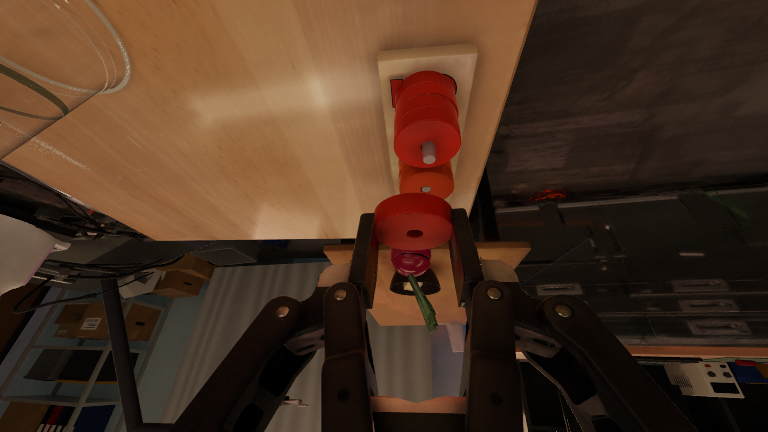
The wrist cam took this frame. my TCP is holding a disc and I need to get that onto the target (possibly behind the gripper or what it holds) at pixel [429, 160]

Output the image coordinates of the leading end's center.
[412, 214]

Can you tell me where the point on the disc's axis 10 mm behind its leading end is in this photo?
[413, 233]

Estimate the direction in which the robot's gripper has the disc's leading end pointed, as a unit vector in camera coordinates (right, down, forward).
[0.03, -0.86, 0.51]

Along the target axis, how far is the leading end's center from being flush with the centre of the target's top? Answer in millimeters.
33.8 mm

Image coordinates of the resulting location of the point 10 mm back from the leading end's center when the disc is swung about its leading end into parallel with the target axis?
[413, 233]

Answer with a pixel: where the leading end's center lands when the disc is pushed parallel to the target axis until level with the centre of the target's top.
[411, 160]
